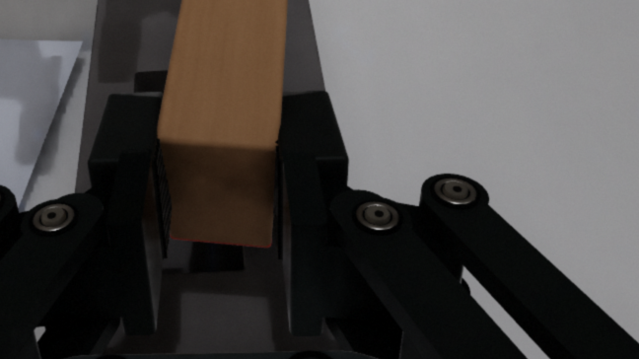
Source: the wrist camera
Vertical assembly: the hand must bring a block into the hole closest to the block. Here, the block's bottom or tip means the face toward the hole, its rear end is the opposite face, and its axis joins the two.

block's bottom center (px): (232, 134)
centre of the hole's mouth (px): (183, 159)
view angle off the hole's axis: 36°
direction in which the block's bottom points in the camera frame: [0.04, 0.64, 0.77]
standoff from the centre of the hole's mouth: 13 mm
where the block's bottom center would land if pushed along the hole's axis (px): (233, 174)
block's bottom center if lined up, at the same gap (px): (178, 118)
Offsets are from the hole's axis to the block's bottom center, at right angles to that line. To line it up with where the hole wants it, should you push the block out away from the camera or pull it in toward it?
Push out
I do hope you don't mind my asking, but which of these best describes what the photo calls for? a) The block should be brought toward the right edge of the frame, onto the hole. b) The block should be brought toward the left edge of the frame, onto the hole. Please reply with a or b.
b
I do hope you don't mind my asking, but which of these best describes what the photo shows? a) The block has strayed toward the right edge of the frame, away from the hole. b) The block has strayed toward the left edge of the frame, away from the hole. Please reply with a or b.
a
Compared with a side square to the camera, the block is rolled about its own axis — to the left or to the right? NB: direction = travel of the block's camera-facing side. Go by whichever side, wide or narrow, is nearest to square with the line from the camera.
left
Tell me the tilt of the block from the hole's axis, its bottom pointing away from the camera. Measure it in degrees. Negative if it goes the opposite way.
+2
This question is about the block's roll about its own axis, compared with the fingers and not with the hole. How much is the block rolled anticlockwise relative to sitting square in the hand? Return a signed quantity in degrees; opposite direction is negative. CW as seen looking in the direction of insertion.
-6
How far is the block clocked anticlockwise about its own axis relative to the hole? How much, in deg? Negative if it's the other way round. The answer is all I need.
-8
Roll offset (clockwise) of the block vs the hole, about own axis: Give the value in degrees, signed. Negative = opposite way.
+8
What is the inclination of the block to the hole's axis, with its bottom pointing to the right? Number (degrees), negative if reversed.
-1
